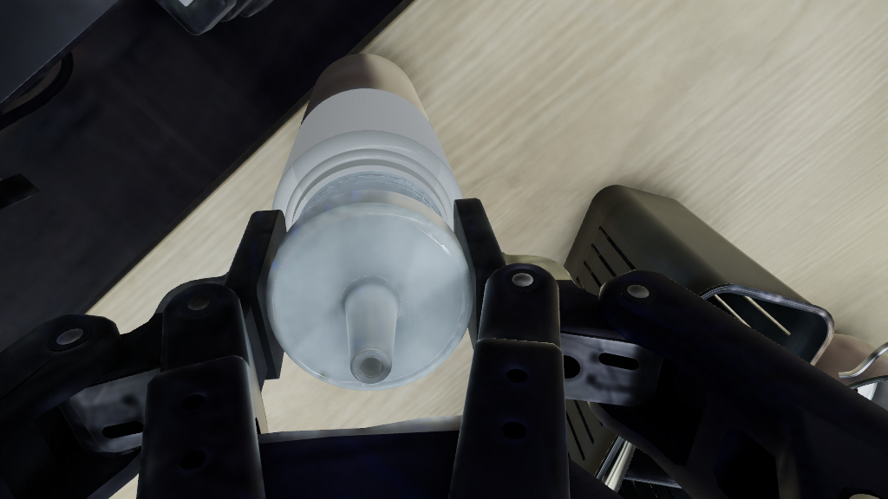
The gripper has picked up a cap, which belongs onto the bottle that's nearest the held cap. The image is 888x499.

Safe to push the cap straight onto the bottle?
No. Swing the cap's tail end 7 degrees further from the camera, pivoting on its leading end. Then slide it straight on.

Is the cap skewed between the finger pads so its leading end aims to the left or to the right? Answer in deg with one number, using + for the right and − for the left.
0

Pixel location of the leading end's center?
[371, 282]

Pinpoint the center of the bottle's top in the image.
[372, 251]

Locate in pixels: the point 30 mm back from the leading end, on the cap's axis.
[371, 355]

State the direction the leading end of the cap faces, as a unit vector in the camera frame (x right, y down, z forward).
[-0.11, -0.33, 0.94]

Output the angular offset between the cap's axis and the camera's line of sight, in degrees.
23 degrees

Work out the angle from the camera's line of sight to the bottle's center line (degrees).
26 degrees

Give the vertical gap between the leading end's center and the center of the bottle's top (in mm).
14.2 mm

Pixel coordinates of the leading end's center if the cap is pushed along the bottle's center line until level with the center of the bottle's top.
[370, 252]

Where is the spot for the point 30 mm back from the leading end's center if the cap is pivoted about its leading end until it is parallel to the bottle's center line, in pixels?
[375, 373]
